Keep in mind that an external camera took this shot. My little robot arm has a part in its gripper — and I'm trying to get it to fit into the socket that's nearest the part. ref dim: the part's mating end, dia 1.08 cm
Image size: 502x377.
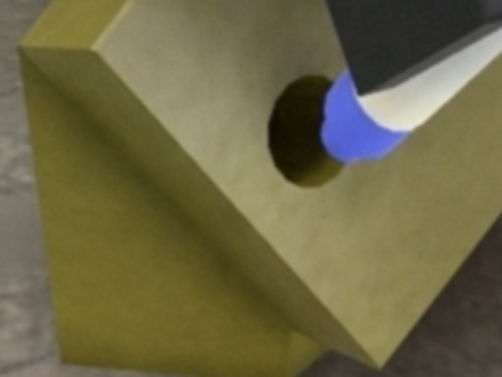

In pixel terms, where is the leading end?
(343, 137)
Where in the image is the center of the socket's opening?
(312, 133)
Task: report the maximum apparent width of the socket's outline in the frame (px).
114 px
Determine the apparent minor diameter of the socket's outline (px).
86 px
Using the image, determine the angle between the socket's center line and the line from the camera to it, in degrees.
34°
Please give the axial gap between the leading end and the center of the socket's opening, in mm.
7.4 mm
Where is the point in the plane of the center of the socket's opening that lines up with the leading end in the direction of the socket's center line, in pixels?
(312, 132)
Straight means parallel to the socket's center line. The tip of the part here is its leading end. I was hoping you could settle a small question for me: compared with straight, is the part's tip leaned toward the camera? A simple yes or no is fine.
No
